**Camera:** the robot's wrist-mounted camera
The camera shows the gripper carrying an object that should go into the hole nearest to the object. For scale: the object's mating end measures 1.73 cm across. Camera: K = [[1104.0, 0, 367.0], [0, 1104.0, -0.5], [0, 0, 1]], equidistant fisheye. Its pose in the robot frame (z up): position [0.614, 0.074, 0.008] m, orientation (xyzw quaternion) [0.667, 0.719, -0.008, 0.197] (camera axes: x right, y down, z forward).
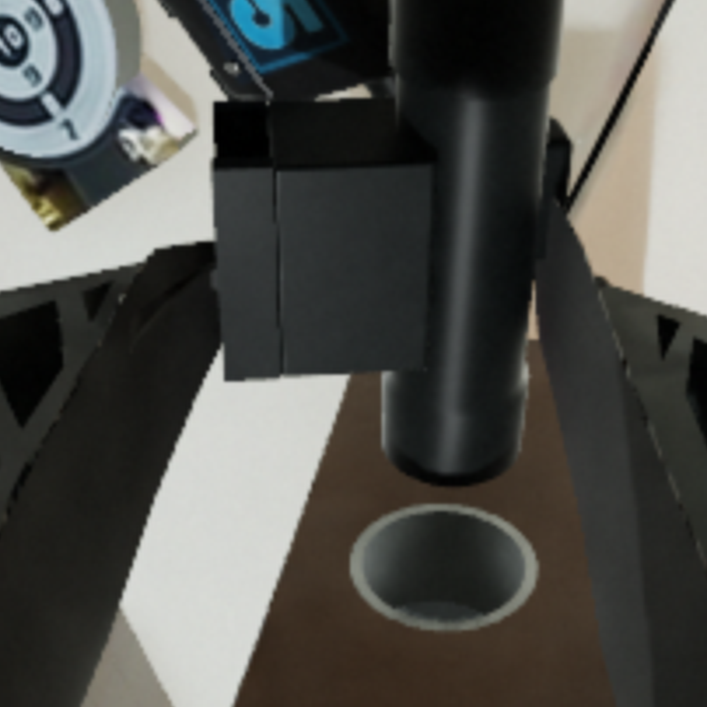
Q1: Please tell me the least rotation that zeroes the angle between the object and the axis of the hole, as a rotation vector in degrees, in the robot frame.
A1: [0, -4, 1]
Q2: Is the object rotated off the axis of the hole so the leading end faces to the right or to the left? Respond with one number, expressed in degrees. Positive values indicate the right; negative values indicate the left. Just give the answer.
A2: 0
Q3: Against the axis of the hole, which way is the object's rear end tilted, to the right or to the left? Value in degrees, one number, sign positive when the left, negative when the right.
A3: 0
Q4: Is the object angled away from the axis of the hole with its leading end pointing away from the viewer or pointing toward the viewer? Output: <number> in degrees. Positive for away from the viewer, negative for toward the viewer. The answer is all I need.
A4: 4
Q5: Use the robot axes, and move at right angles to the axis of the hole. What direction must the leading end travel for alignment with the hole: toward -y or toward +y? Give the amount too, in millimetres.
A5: 1.1 mm +y
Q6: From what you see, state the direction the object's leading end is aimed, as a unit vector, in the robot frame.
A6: [1.00, 0.00, -0.07]
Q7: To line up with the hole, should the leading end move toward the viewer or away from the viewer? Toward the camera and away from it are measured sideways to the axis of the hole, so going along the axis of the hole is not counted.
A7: toward
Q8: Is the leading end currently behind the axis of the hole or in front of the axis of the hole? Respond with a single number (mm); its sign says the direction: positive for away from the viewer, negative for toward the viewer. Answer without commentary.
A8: 4.3
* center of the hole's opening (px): [443, 563]
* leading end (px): [450, 445]
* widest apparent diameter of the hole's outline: 164 px
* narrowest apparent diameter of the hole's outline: 110 px
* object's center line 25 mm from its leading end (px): [462, 282]
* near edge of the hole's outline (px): [439, 622]
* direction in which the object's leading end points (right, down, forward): [-0.01, 0.94, 0.33]
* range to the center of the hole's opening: 14.9 cm
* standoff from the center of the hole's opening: 17.1 mm
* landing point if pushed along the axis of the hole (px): [443, 541]
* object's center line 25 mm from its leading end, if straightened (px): [462, 274]
